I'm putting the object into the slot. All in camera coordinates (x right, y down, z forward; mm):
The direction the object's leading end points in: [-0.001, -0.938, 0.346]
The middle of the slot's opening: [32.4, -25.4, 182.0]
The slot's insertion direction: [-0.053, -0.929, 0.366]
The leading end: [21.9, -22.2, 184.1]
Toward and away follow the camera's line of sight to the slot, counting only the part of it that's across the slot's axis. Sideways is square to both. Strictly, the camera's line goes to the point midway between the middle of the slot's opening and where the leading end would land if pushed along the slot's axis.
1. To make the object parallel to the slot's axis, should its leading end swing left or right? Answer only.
left
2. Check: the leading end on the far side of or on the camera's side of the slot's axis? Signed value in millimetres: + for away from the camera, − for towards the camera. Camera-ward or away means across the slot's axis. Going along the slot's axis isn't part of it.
1
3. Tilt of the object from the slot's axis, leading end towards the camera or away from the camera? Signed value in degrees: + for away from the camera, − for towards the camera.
-0.6
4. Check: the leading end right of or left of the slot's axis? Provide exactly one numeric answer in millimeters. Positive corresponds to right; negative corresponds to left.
-11
